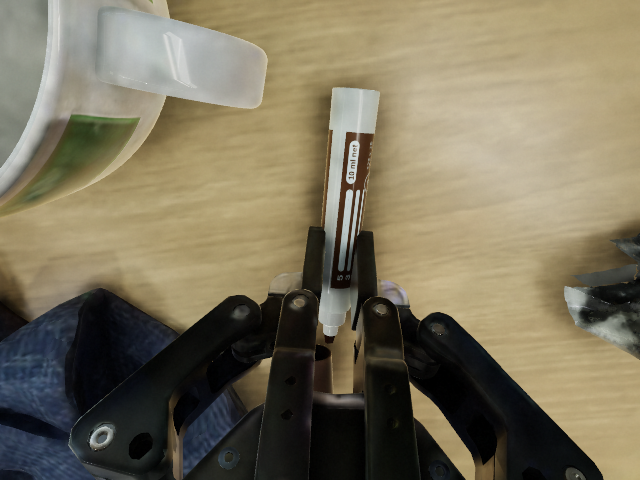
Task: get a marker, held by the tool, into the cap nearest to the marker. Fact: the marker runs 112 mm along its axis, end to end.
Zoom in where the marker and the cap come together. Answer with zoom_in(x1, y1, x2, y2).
zoom_in(270, 280, 380, 390)
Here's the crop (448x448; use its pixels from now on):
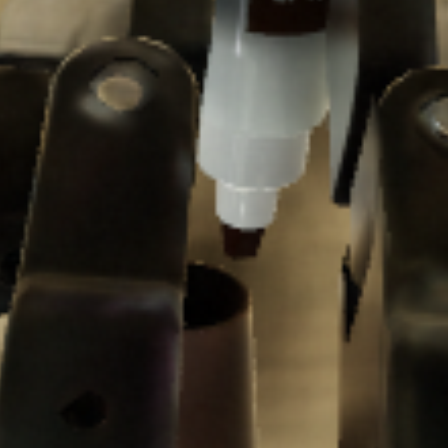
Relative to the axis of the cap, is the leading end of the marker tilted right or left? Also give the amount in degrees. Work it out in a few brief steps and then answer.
Leading end at (242, 261)
30 mm back along its center line: (267, 25)
If it were straight, that would be at (252, 20)
The difference has a component of 15.2 px right
At about 9.08 px/mm, that's 15.2 / 9.08 = 1.7 mm
Its rear end leans asin(1.7 / 30) = 3° that way, so its leading end points left
So: left, 3°
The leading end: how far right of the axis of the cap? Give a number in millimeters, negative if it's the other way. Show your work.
Leading end at (242, 261), cap at (185, 295)
Gap along the axis ≈ 4.8 mm
Pushed straight in, it lands at (240, 298)
Its miss has a component of 55.5 px right
Scale that way ≈ 8.58 px/mm
Offset = 55.5 / 8.58 = 6.5 mm
So: 6.5
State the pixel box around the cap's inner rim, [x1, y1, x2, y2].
[125, 263, 245, 328]
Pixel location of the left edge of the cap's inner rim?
(125, 292)
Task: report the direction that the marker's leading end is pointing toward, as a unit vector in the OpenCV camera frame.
[-0.09, 0.95, 0.31]
